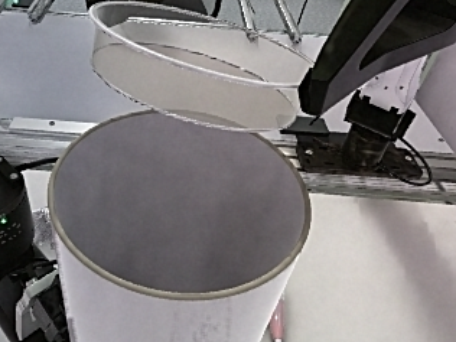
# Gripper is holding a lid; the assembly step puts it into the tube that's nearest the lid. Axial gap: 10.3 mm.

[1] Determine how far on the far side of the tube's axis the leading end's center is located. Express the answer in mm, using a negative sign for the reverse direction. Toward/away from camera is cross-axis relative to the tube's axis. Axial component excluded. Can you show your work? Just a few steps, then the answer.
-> Leading end at (194, 81), tube at (180, 182)
Gap along the axis ≈ 10.3 mm
Pushed straight in, it lands at (190, 110)
Its miss has a component of 72.1 px further from the camera
Scale that way ≈ 2.22 px/mm
Offset = 72.1 / 2.22 = 32.5 mm
So: 32.5
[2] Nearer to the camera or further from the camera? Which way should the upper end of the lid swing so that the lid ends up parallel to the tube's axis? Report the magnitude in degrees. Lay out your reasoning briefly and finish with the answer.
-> Leading end at (194, 81)
10 mm back along its center line: (204, 48)
If it were straight, that would be at (199, 49)
The difference has a component of 3.4 px further from the camera
At about 1.62 px/mm, that's 3.4 / 1.62 = 2.1 mm
Its upper end leans asin(2.1 / 10) = 12° that way, so its leading end points nearer to the camera
So: Nearer, 12 degrees
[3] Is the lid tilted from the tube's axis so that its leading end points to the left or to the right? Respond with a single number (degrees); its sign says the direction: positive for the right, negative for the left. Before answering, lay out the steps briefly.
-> Leading end at (194, 81)
10 mm back along its center line: (204, 48)
If it were straight, that would be at (199, 49)
The difference has a component of 5.4 px to the right
At about 3.58 px/mm, that's 5.4 / 3.58 = 1.5 mm
Its upper end leans asin(1.5 / 10) = 9° that way, so its leading end points to the left
So: -9
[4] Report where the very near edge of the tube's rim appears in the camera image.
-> (165, 292)
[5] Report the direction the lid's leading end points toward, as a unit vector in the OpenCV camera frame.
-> [-0.24, 0.84, 0.48]
